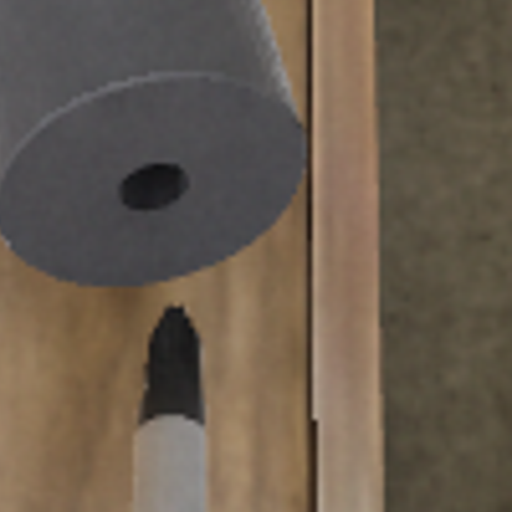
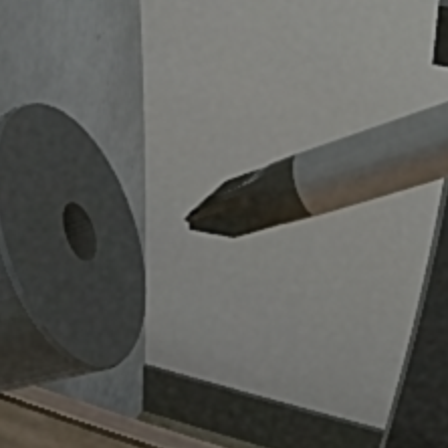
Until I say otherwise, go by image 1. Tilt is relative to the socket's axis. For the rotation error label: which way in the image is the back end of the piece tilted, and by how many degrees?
Left, 11°
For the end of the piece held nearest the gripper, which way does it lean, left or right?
left
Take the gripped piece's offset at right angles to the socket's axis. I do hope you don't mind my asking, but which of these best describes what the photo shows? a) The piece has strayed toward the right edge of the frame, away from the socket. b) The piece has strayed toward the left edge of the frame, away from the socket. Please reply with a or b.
b
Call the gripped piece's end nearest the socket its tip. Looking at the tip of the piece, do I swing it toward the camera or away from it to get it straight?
Toward
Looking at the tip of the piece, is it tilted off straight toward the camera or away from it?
Away
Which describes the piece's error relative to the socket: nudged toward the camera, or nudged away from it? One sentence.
It's nudged away from the camera.
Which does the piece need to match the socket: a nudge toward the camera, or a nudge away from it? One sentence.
It needs a nudge toward the camera.
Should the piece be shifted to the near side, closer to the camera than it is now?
Yes
